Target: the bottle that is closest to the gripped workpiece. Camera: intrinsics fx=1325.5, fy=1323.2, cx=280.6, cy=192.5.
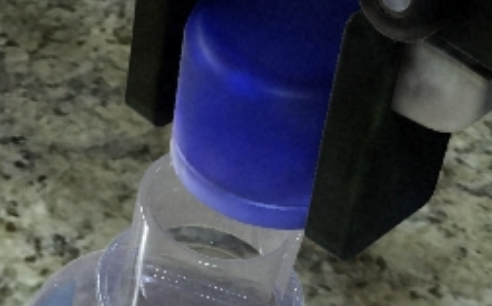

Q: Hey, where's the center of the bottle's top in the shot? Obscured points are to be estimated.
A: (223, 204)
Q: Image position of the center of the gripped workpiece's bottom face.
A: (275, 157)
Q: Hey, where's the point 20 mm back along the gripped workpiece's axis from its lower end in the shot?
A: (294, 46)
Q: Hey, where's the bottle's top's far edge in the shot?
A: (239, 148)
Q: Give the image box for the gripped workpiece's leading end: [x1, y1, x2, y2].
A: [170, 91, 379, 231]
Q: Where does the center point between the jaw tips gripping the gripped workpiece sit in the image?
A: (276, 159)
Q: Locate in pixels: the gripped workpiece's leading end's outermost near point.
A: (256, 228)
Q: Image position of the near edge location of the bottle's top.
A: (205, 265)
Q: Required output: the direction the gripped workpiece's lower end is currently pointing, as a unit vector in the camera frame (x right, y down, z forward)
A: [-0.13, 0.73, 0.67]
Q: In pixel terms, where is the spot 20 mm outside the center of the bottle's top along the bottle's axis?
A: (249, 103)
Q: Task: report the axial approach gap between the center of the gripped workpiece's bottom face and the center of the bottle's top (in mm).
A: 7.7 mm
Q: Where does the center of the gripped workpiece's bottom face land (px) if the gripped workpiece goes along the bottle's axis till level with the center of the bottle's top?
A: (264, 194)
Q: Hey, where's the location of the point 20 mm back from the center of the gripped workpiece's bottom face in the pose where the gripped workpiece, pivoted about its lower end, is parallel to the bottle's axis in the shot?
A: (306, 51)
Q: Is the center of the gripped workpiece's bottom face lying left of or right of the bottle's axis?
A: right
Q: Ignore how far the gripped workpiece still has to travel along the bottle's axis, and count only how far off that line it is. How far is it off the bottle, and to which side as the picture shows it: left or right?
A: 5.5 mm to the right
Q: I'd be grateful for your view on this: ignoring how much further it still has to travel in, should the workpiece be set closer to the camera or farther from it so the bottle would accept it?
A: closer
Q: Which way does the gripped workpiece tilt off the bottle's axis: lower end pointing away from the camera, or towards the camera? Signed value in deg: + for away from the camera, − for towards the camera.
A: -1.3
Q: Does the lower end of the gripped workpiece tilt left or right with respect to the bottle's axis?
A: right
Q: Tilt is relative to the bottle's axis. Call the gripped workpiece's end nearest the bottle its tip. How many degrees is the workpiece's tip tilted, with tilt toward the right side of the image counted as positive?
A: 4.9°
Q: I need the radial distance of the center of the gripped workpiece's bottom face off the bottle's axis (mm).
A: 7.1 mm
